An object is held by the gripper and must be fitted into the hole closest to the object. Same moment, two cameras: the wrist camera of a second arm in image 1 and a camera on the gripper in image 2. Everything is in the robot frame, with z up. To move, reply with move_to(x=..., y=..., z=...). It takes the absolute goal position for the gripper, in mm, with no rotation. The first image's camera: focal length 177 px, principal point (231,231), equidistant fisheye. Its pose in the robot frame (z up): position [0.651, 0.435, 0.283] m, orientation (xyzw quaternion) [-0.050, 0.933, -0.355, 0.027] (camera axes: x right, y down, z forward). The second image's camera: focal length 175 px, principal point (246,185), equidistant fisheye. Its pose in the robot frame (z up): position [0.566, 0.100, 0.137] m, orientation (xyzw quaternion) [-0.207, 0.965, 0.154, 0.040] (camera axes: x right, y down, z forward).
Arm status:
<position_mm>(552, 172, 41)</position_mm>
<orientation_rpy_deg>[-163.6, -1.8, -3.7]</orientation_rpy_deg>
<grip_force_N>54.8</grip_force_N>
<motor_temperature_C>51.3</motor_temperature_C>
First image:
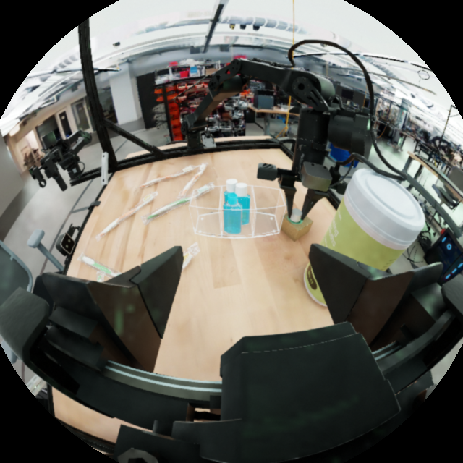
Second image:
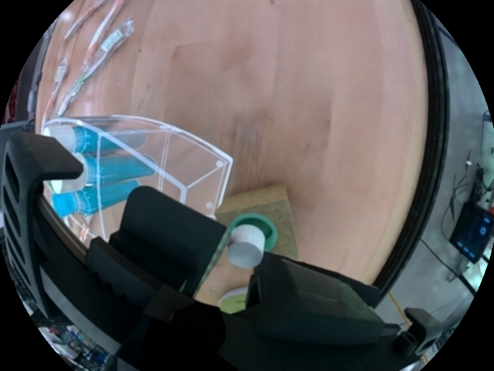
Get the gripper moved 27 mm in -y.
move_to(x=552, y=145, z=41)

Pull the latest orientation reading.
[-163.6, -1.8, -3.7]
